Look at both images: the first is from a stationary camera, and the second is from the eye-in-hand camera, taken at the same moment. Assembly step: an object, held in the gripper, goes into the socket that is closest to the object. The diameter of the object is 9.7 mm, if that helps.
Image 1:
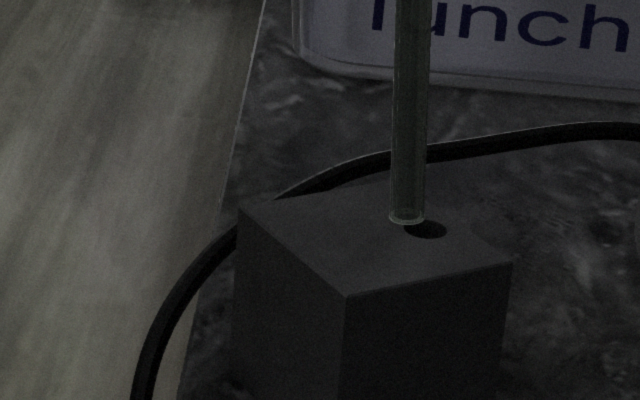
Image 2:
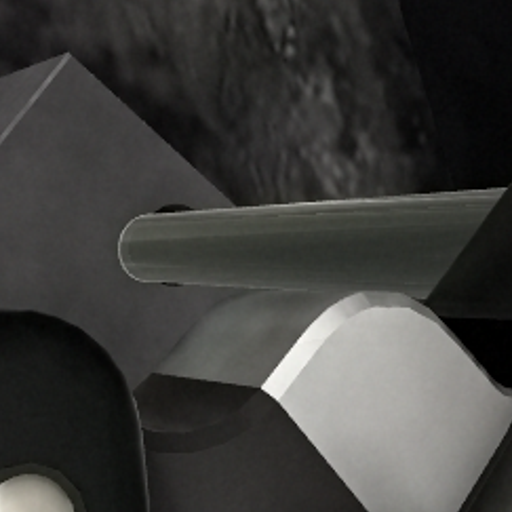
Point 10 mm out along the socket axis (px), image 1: x=429, y=196
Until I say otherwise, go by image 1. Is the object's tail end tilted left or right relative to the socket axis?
Left
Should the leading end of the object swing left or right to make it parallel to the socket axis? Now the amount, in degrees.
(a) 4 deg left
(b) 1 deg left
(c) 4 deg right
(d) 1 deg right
a
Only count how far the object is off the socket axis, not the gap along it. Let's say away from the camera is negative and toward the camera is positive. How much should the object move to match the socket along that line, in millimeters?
+1.3 mm
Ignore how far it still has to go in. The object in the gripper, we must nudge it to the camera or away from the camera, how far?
To the camera, 1.3 mm.
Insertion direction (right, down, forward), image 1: [-0.07, 0.91, 0.41]
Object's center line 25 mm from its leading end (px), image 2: x=212, y=247
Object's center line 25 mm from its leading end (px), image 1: x=409, y=133
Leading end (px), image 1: x=406, y=217
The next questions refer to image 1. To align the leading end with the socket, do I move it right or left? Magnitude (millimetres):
5.5 mm right
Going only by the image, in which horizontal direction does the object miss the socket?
Leftward
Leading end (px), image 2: x=148, y=247
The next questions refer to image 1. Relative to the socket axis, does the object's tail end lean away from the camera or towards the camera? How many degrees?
1 deg away
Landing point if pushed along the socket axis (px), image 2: x=142, y=247
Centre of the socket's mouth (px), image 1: x=425, y=229
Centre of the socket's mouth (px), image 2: x=175, y=244
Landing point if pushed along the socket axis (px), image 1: x=405, y=225
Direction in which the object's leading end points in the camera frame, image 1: [-0.01, 0.92, 0.39]
